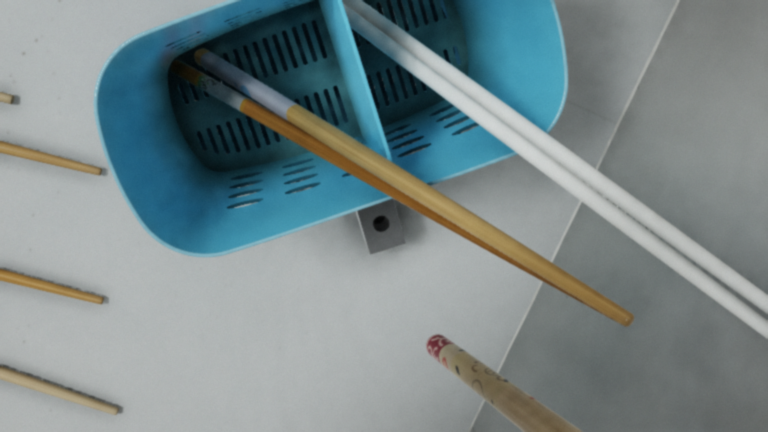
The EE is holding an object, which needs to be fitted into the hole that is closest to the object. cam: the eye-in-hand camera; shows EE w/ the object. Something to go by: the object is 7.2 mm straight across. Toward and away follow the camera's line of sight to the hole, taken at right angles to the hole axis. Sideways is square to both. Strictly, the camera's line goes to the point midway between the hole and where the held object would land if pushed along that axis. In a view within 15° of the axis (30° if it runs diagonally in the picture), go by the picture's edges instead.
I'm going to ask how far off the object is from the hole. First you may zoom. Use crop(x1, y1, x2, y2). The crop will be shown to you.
crop(310, 180, 550, 420)
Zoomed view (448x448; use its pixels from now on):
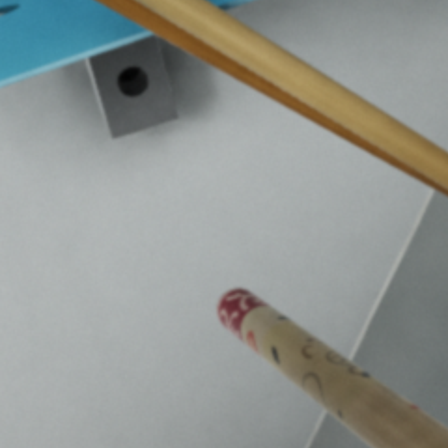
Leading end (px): (235, 308)
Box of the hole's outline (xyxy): [117, 66, 148, 96]
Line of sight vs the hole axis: 16.6 degrees
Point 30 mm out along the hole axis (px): (148, 111)
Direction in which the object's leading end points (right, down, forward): [-0.21, -0.05, 0.98]
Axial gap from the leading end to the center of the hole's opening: 156 mm
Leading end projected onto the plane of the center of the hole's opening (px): (121, 77)

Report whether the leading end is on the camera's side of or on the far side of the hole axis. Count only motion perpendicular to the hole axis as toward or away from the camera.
Camera's side

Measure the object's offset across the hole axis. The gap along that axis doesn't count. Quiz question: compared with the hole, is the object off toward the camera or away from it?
Toward it

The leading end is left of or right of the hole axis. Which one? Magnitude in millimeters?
Left, 2 mm

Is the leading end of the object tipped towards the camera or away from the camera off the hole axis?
Away
